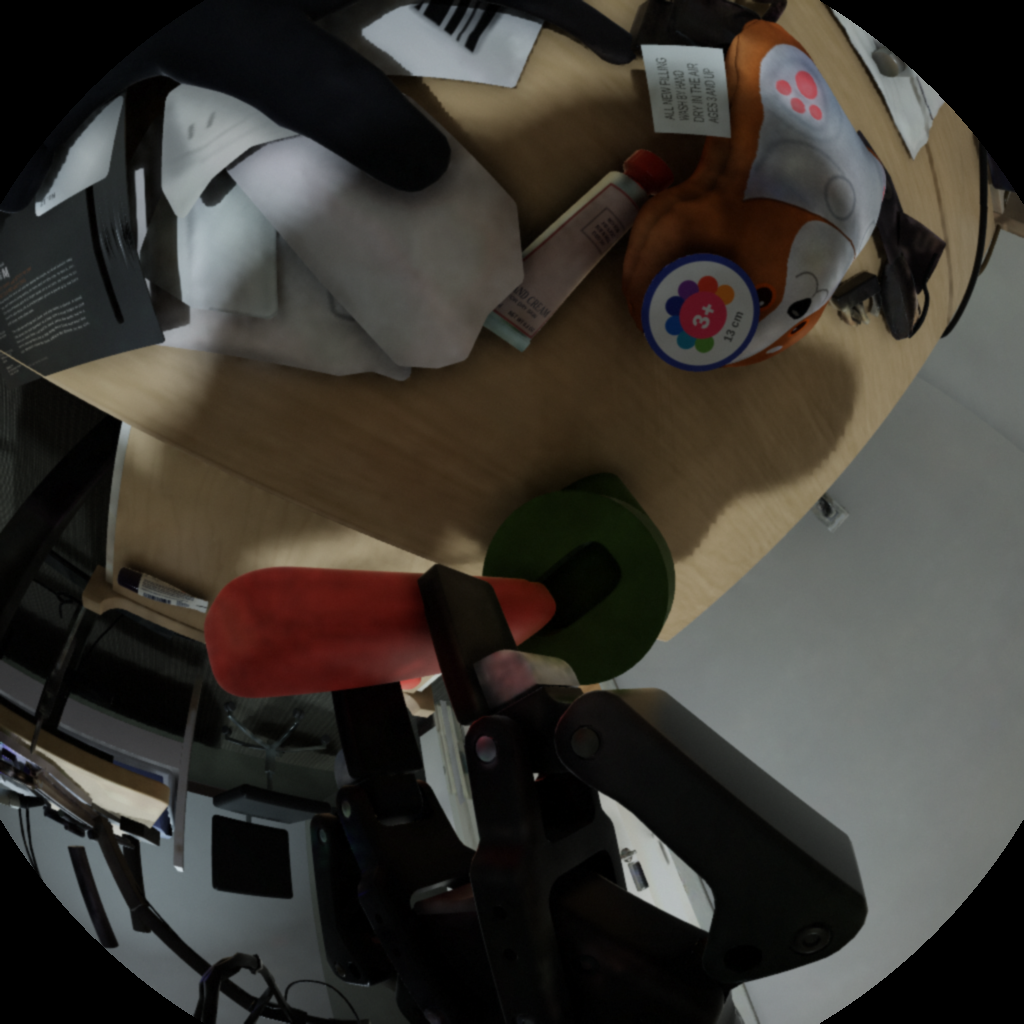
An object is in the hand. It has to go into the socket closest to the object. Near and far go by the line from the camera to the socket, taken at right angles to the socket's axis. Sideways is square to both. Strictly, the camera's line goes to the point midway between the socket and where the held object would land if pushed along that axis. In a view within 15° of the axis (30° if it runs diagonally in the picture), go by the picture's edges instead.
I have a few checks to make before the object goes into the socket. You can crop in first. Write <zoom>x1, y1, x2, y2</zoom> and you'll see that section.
<zoom>170, 390, 750, 970</zoom>
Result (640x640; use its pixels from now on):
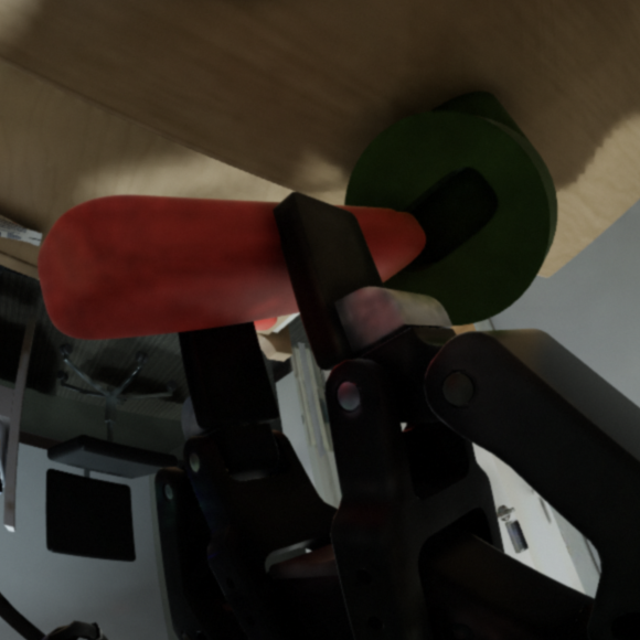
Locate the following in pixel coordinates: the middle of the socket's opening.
(438, 221)
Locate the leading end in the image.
(378, 256)
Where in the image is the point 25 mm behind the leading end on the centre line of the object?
(339, 260)
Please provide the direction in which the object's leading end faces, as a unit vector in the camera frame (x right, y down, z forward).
[0.48, 0.18, 0.86]
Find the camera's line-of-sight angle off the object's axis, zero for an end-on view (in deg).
29
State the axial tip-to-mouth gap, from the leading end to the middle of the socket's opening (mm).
6.1
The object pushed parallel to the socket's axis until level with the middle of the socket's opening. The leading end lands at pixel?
(385, 253)
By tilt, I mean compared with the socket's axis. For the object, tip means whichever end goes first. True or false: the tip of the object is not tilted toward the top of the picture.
True
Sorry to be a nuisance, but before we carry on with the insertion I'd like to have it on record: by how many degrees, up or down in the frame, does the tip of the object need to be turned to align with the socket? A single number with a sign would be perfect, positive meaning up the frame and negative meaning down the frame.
+9°
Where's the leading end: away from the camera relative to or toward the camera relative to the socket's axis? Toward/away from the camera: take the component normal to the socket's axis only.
away
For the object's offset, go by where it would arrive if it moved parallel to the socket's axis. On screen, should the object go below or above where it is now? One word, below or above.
above
